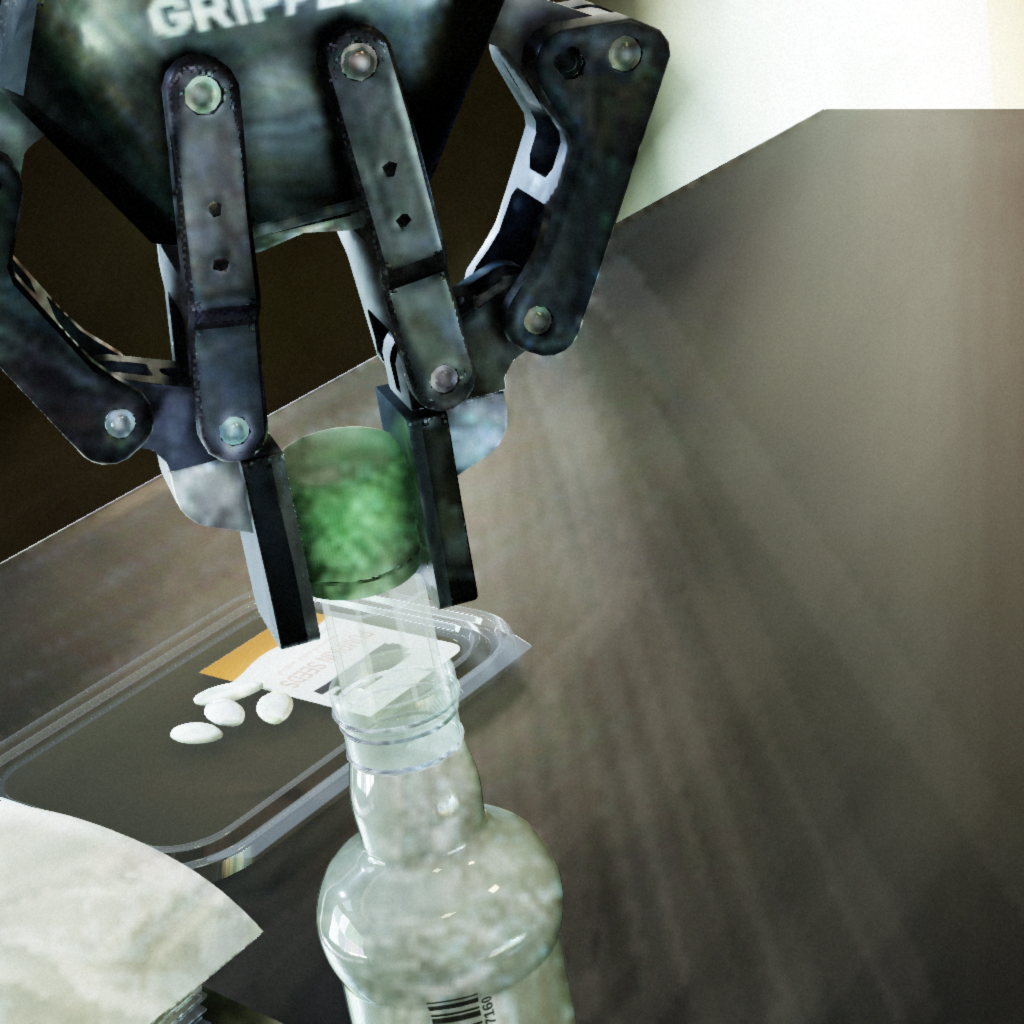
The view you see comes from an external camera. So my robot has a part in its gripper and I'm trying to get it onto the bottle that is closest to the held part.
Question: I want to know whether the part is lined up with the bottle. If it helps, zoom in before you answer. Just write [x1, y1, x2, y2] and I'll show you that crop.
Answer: [200, 410, 510, 720]
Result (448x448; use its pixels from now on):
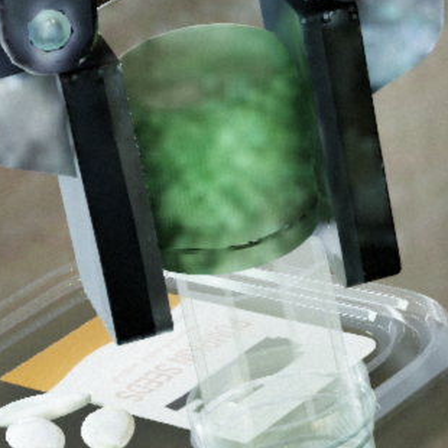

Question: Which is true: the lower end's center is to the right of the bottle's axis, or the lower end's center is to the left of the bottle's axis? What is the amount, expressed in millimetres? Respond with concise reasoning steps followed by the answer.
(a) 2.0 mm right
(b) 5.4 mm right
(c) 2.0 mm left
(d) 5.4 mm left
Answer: Lower end at (225, 223), bottle at (250, 265)
Gap along the axis ≈ 4.6 mm
Pushed straight on, it lands at (232, 255)
Its miss has a component of 15.4 px to the left
Scale that way ≈ 7.84 px/mm
Offset = 15.4 / 7.84 = 2.0 mm
Final answer: c

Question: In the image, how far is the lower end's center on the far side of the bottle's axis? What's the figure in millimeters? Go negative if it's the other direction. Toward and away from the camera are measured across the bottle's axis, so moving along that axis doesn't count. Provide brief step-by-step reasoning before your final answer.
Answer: Lower end at (225, 223), bottle at (250, 265)
Gap along the axis ≈ 4.6 mm
Pushed straight on, it lands at (232, 255)
Its miss has a component of 13.8 px further from the camera
Scale that way ≈ 3.19 px/mm
Offset = 13.8 / 3.19 = 4.3 mm
Final answer: 4.3

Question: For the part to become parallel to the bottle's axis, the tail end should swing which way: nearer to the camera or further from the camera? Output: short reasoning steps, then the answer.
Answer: If it were straight, the part would be seen about 67° from end-on
It's seen about 59° from end-on
Its tail end leans 67 - 59 = 8° nearer to the camera, so its lower end points further from the camera
Final answer: further
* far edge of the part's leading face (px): (215, 175)
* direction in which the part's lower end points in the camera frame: [0.10, 0.86, 0.50]
